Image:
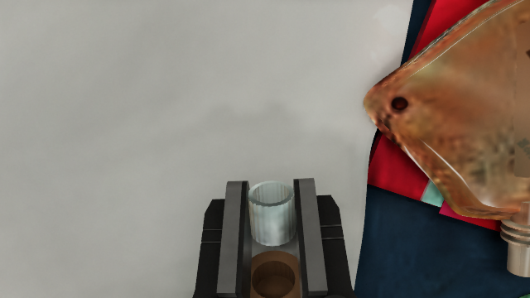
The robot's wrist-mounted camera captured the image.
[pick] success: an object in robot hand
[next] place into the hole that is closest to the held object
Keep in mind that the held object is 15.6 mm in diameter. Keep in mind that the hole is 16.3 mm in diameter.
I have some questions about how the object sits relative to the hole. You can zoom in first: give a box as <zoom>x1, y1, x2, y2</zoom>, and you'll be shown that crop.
<zoom>180, 138, 340, 298</zoom>
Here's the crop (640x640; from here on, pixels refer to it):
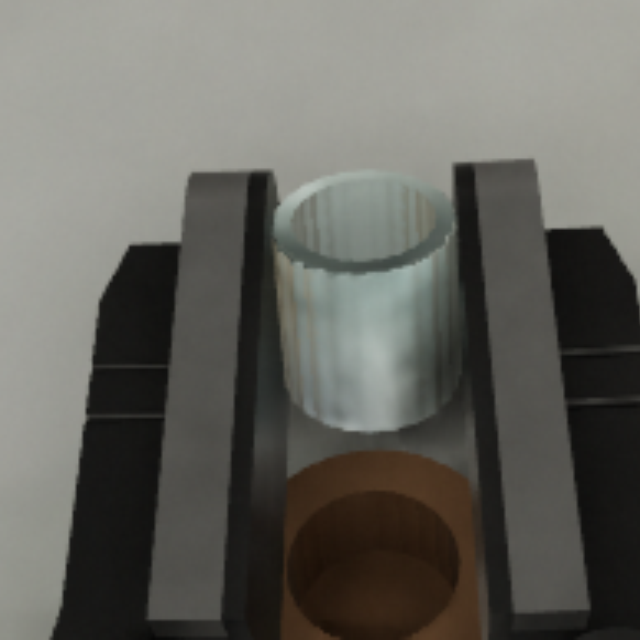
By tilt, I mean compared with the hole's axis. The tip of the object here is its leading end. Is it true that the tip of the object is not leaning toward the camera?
No
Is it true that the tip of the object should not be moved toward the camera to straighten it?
Yes
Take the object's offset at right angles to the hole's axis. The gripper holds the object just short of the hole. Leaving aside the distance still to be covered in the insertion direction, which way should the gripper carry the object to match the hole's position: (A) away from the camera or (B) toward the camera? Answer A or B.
B
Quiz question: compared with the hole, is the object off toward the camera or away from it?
Away from it
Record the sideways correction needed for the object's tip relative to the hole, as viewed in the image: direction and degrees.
Right, 1.7°
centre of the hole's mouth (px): (372, 563)
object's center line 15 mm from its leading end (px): (364, 233)
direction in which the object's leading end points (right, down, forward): [0.06, 0.89, 0.45]
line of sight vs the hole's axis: 34.3 deg
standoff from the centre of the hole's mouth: 21.0 mm
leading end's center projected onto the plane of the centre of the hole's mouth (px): (387, 522)
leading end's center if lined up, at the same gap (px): (356, 417)
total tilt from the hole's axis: 9.6 deg
